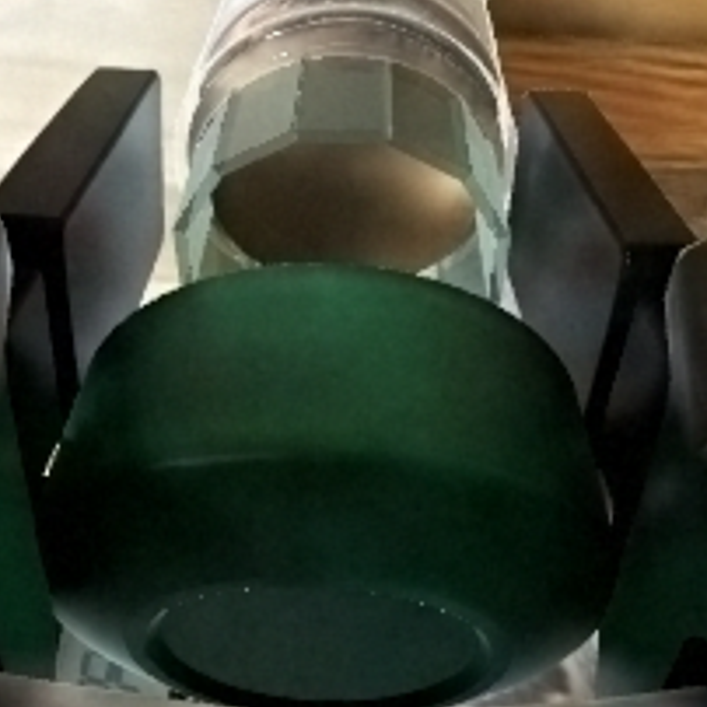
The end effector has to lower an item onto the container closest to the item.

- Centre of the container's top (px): [340, 269]
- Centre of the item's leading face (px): [328, 443]
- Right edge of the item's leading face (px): [574, 445]
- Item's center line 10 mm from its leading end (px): [323, 548]
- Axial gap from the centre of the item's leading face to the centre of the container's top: 24.3 mm
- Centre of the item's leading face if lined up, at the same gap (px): [331, 462]
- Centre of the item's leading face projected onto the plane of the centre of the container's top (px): [338, 249]
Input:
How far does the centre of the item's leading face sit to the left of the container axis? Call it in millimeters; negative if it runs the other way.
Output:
0.3
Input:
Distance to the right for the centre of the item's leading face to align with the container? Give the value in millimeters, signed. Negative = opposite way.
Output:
0.3
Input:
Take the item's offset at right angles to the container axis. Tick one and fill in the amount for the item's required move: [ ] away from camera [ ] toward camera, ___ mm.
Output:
Away from camera, 2.6 mm
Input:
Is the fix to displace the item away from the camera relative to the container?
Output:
Yes
